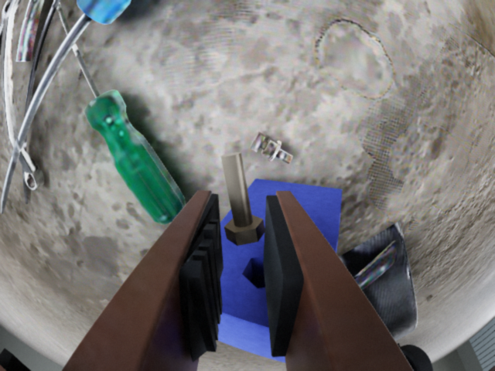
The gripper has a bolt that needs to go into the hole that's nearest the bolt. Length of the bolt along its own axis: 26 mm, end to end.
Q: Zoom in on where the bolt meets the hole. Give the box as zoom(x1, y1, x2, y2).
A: zoom(130, 80, 380, 330)
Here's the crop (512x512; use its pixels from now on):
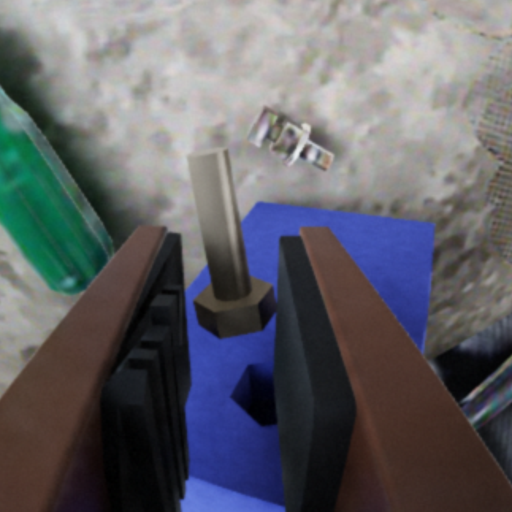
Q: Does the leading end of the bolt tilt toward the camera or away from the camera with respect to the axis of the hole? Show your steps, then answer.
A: If it were straight, the bolt would be seen about 49° from end-on
It's seen about 62° from end-on
Its back end leans 62 - 49 = 13° away from the camera, so its leading end points toward the camera
Answer: Toward
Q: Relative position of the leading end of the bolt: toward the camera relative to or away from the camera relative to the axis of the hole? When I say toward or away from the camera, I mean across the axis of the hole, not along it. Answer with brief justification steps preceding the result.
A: Leading end at [237, 317], hole at [278, 390]
Gap along the axis ≈ 22.4 mm
Pushed straight in, it lands at [247, 405]
Its miss has a component of 12.4 px toward the camera
Scale that way ≈ 4.04 px/mm
Offset = 12.4 / 4.04 = 3.1 mm
Answer: Toward
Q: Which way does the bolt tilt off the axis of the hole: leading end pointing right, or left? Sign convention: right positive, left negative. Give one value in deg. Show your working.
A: Leading end at [237, 317]
20 mm back along its center line: [214, 193]
If it were straight, that would be at [225, 203]
The difference has a component of 12.0 px left
At about 7.35 px/mm, that's 12.0 / 7.35 = 1.6 mm
Its back end leans asin(1.6 / 20) = 5° that way, so its leading end points right
Answer: 5
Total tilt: 13°
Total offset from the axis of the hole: 6.7 mm
